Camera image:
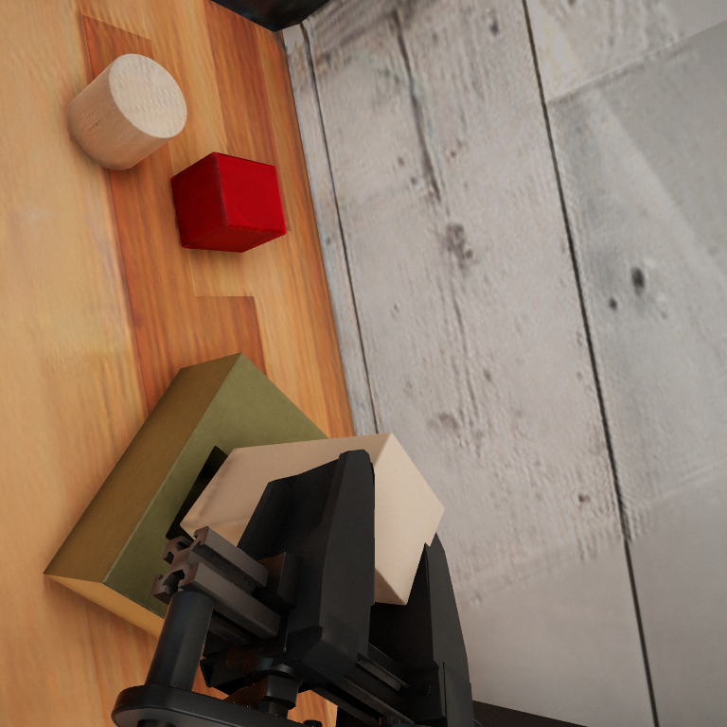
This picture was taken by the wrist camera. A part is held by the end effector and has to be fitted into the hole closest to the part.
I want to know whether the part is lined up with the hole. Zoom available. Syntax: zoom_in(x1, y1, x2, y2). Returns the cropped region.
zoom_in(110, 327, 510, 727)
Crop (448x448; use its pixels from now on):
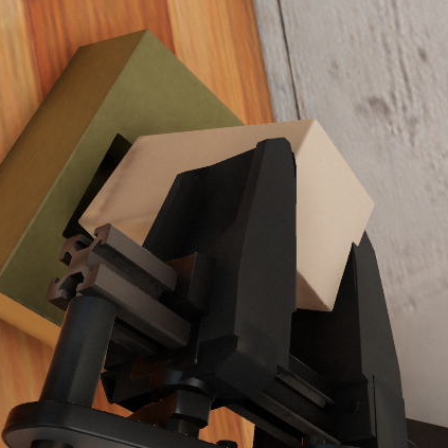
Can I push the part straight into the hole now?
No. Twist the part 9 degrees anticlockwise, as seen from its tail end. Then guide it straight in.
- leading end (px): [141, 212]
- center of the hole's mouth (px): [131, 211]
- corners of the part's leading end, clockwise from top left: [138, 135], [198, 205], [145, 291], [74, 220]
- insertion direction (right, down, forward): [-0.76, 0.16, 0.63]
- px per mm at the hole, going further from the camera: 2.9
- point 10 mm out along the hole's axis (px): [153, 211]
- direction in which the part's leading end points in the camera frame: [-0.76, 0.16, 0.63]
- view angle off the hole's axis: 37 degrees
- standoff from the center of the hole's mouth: 4.6 mm
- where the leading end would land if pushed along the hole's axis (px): [131, 212]
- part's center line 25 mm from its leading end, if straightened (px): [203, 212]
